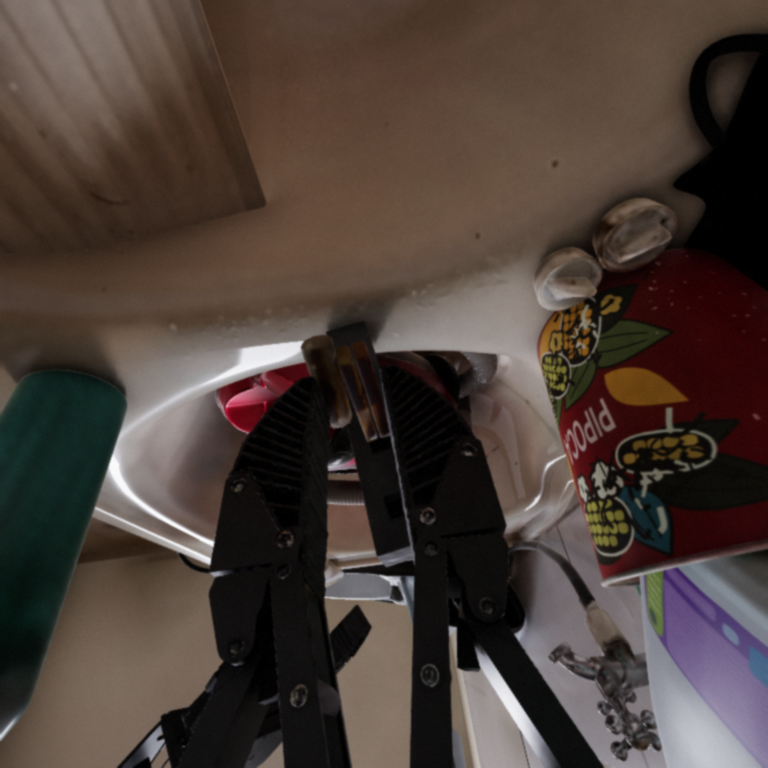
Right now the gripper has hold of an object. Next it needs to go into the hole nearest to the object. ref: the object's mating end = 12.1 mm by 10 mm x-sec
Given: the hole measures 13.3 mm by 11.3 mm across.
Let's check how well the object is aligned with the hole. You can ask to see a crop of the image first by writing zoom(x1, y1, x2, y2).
zoom(320, 370, 430, 480)
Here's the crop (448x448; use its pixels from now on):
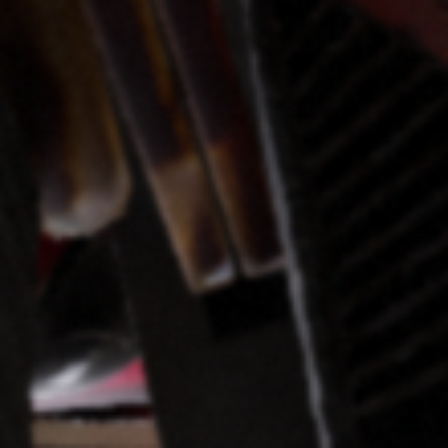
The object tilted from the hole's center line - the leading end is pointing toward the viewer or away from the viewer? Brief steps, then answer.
If it were straight, the object would be seen about 30° from end-on
It's seen about 36° from end-on
Its back end leans 36 - 30 = 6° away from the viewer, so its leading end points toward the viewer
Final answer: toward
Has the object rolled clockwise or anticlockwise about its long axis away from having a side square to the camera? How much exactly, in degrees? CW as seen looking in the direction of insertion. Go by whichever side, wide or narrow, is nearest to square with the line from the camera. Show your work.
Across its leading end, its midline runs from (184, 264) to (281, 235)
Square to the camera, that would run from (184, 265) to (281, 234)
So it's rolled about 2° clockwise
Final answer: clockwise, 2°
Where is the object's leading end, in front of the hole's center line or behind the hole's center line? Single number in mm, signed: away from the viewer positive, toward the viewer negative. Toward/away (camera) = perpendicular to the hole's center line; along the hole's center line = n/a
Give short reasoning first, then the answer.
Leading end at (233, 249), hole at (249, 287)
Gap along the axis ≈ 14.1 mm
Pushed straight in, it lands at (252, 302)
Its miss has a component of 14.6 px toward the viewer
Scale that way ≈ 7.03 px/mm
Offset = 14.6 / 7.03 = 2.1 mm
Final answer: -2.1
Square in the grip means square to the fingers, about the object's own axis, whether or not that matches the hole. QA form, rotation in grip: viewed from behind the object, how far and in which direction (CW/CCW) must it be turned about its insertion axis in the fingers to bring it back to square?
7° CW
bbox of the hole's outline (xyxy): [189, 235, 311, 341]
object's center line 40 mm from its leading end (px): (161, 23)
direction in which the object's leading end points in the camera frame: [0.16, 0.66, 0.74]
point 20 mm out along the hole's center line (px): (220, 210)
